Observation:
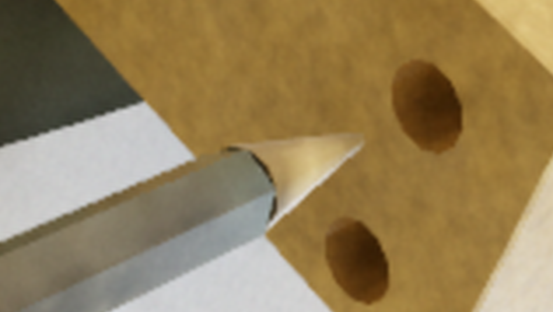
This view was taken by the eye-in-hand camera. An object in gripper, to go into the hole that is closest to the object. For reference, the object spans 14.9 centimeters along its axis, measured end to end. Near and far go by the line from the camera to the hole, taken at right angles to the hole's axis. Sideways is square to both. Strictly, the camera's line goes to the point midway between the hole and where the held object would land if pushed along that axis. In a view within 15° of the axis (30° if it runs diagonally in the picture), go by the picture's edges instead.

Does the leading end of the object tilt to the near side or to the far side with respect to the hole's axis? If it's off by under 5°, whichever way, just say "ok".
Far side
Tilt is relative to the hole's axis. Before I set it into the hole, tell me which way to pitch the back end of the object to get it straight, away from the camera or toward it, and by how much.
Away from the camera by 15°
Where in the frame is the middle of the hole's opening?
(426, 106)
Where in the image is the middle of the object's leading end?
(360, 138)
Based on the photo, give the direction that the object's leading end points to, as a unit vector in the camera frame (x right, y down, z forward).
[0.54, -0.14, 0.83]
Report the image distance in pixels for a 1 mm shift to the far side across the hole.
8.1
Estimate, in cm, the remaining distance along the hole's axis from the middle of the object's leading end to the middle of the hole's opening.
0.74 cm
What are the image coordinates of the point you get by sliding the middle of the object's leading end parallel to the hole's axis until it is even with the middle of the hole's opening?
(426, 108)
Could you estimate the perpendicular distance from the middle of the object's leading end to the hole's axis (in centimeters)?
0.02 cm
